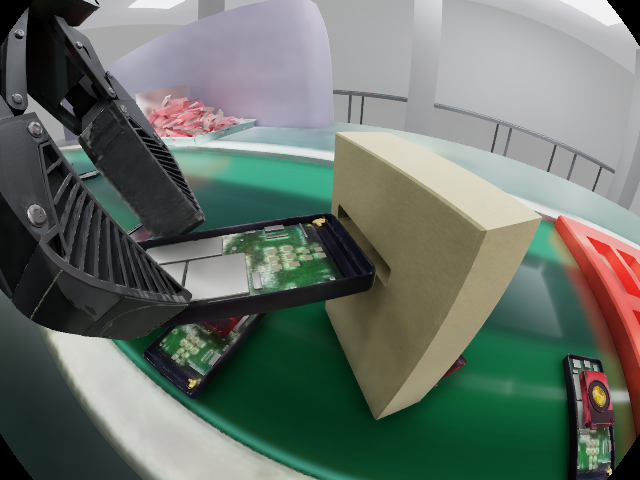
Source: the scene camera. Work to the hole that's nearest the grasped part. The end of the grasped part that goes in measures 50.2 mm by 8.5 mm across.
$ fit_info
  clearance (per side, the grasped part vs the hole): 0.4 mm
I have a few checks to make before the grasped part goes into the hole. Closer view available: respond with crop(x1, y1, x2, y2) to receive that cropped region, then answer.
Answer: crop(180, 100, 490, 410)
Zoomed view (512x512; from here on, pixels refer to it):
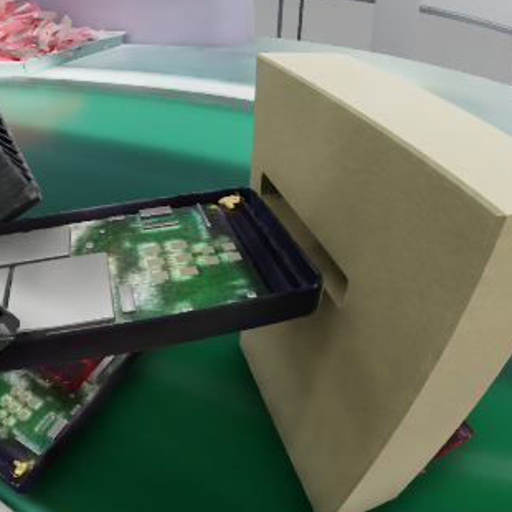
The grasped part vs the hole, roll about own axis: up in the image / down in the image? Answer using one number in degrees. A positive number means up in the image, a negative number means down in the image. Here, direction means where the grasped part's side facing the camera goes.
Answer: 3
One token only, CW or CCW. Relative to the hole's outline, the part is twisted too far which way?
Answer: CCW
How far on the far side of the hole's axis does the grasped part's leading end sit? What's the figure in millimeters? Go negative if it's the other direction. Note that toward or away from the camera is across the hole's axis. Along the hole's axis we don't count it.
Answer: 1.6
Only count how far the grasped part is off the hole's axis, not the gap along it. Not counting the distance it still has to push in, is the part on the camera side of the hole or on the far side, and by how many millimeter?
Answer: On the far side, 1.6 mm.
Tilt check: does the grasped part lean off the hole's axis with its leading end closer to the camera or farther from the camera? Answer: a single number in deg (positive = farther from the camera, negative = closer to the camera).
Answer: 0
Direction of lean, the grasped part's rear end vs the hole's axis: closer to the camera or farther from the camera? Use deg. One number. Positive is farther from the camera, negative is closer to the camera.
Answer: 0
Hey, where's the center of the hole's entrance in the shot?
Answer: x=296, y=230
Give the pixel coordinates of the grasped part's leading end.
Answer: x=283, y=239
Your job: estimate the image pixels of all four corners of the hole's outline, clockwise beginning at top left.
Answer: x=262, y=170, x=349, y=279, x=340, y=311, x=260, y=197
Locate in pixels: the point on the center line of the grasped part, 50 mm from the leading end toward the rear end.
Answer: x=86, y=272
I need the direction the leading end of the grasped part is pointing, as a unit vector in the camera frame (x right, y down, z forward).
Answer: [0.95, -0.15, 0.26]
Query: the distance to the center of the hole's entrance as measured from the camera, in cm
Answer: 11.0 cm
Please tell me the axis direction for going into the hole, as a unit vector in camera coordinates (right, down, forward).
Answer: [0.95, -0.15, 0.26]
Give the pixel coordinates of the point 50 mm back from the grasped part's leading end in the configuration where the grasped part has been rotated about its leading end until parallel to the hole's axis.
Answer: x=85, y=272
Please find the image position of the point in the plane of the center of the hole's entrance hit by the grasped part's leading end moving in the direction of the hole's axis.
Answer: x=294, y=237
